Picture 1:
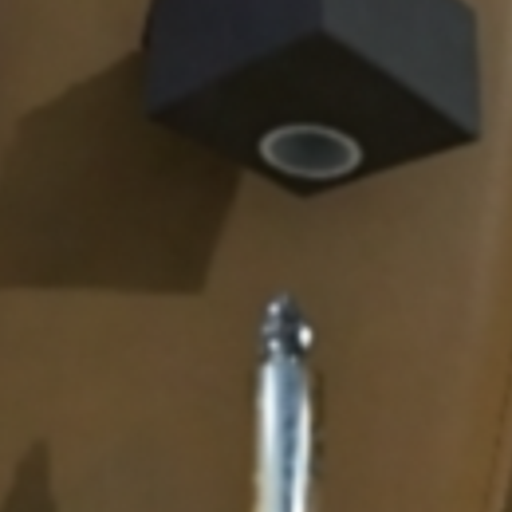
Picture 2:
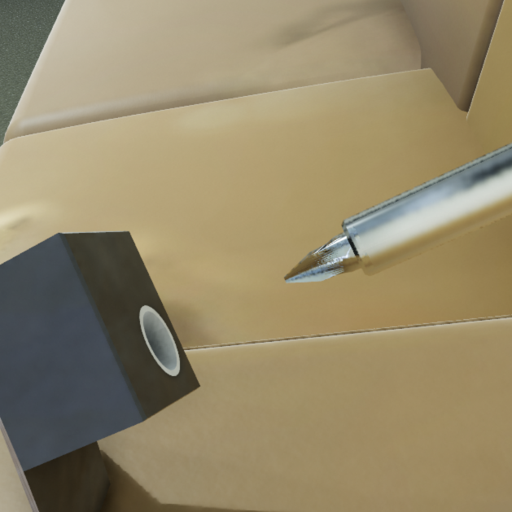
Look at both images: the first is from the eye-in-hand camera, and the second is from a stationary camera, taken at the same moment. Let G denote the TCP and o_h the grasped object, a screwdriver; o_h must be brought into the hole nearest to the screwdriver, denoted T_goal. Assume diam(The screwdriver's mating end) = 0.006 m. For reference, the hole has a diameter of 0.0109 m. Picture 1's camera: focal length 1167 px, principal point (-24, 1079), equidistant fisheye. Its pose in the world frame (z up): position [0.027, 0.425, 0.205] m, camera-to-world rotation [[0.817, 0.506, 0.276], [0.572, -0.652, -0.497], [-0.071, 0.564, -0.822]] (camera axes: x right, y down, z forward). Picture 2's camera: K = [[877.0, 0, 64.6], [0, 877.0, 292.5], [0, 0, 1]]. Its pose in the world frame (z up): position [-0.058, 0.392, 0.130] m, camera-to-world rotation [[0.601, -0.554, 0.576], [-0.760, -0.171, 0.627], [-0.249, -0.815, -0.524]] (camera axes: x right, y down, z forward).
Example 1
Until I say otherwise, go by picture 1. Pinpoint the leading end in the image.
(283, 292)
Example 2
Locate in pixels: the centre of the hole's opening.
(310, 152)
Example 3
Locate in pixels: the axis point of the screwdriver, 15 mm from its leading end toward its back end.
(284, 401)
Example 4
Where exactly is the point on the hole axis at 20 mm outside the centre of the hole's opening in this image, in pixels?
(306, 275)
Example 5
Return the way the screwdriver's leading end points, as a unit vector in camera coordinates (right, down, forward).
[0.02, -0.95, -0.30]
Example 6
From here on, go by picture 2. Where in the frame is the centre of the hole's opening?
(160, 340)
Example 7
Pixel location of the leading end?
(285, 279)
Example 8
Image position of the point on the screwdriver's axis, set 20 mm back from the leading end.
(411, 223)
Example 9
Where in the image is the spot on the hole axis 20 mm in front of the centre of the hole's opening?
(266, 291)
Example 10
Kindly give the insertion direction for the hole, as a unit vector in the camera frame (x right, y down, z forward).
[-0.81, 0.41, 0.41]
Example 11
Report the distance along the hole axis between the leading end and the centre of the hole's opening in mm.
24 mm
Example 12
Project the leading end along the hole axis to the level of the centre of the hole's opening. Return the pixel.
(151, 341)
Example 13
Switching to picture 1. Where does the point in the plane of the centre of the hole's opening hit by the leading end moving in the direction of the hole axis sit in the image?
(289, 137)
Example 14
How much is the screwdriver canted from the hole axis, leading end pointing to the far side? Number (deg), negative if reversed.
-4.0
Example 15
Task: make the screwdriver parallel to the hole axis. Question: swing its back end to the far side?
no
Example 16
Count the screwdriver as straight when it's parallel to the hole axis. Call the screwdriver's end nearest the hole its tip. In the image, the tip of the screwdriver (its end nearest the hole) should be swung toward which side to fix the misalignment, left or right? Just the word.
right
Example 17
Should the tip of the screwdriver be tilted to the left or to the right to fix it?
The tip should be tilted to the right.
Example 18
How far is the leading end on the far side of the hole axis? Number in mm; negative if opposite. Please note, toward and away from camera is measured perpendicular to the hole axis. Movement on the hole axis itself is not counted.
-3
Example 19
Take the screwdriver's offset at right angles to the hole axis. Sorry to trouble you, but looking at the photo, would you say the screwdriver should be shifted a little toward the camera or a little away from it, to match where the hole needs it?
away
